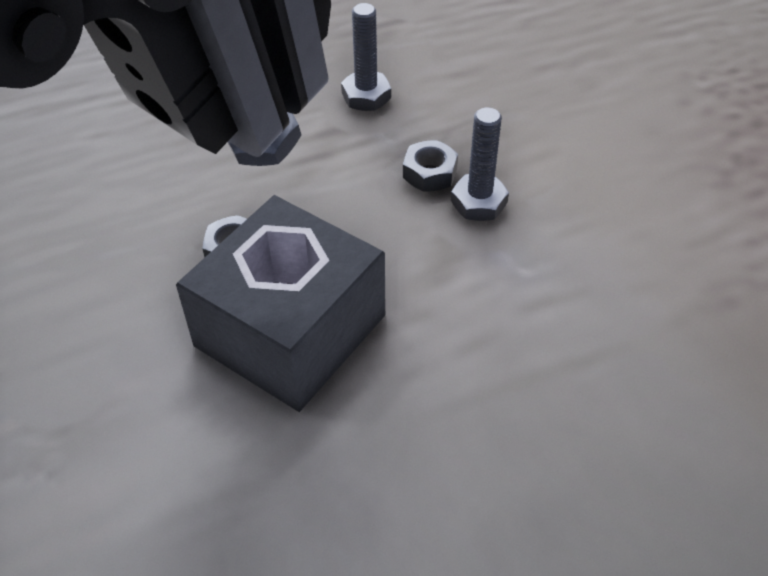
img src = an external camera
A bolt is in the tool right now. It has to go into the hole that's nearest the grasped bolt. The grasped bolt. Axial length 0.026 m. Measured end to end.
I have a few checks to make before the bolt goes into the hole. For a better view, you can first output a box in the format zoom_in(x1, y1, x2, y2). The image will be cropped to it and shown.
zoom_in(140, 120, 420, 400)
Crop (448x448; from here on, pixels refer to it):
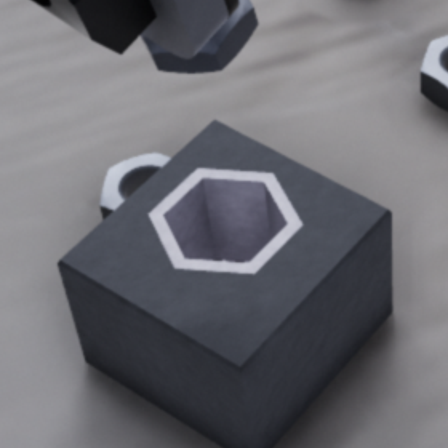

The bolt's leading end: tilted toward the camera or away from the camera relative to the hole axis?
away

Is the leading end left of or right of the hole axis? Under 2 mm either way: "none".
none

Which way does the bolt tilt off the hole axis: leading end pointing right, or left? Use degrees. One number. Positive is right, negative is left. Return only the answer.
7
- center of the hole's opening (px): [225, 219]
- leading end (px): [197, 27]
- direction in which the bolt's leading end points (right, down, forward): [0.09, 0.42, 0.90]
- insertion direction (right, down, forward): [0.01, 0.64, 0.77]
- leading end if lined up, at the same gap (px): [198, 29]
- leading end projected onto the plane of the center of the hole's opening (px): [224, 217]
